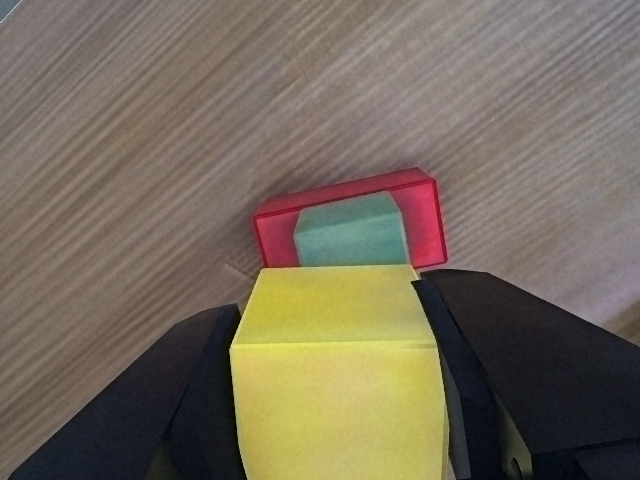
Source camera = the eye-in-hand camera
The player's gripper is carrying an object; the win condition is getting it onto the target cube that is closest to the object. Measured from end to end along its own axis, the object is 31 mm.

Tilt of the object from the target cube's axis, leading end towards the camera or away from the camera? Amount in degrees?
0 deg

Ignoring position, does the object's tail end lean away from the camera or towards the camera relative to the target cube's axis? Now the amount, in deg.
0 deg

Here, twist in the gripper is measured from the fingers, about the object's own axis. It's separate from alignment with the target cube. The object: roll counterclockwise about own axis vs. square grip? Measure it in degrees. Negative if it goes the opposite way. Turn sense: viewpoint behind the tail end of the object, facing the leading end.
-10

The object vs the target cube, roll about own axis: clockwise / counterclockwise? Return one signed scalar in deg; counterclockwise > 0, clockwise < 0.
-11

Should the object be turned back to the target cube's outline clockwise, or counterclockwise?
counterclockwise

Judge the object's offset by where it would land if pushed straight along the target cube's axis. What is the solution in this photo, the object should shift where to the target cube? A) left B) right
B
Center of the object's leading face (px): [337, 333]
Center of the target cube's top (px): [357, 274]
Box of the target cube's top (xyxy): [291, 209, 420, 333]
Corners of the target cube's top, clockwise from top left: [291, 233], [401, 209], [420, 313], [316, 333]
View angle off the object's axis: 27 deg
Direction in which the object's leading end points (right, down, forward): [0.01, -0.28, 0.96]
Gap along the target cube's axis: 33 mm
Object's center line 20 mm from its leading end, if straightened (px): [338, 394]
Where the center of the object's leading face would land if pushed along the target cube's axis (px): [337, 274]
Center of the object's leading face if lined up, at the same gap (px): [365, 333]
